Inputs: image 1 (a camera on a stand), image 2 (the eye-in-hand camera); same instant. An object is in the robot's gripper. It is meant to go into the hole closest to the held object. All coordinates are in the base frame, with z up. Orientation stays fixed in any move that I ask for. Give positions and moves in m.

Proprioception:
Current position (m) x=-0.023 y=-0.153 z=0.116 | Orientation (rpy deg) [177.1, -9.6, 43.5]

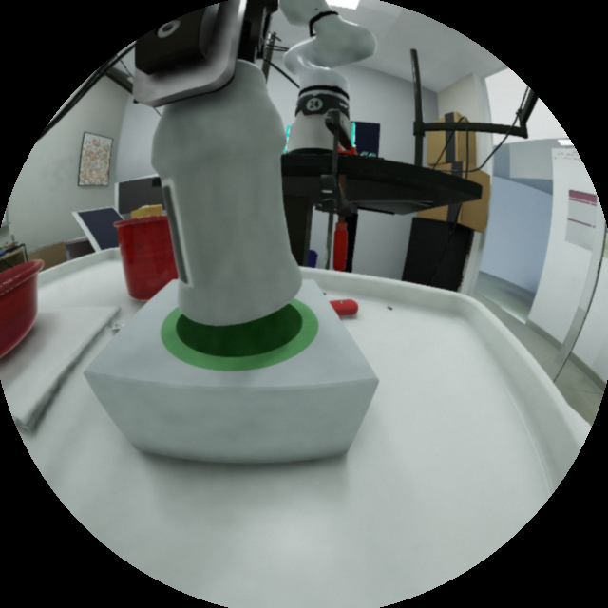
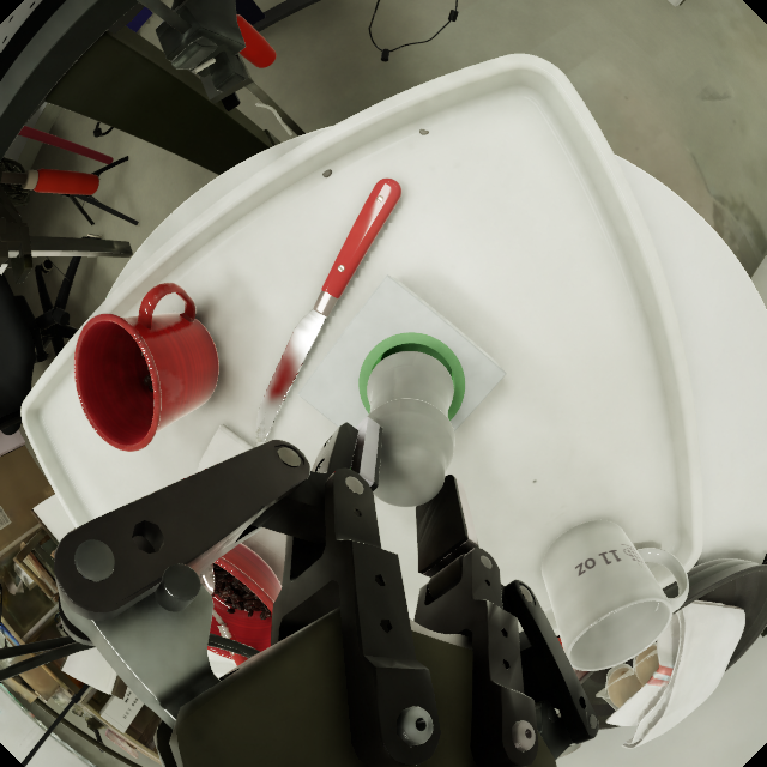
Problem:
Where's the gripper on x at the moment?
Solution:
-0.023
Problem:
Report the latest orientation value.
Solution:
[177.1, -9.6, 43.5]
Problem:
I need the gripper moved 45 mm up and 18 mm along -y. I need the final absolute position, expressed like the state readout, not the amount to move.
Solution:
x=-0.023 y=-0.171 z=0.161
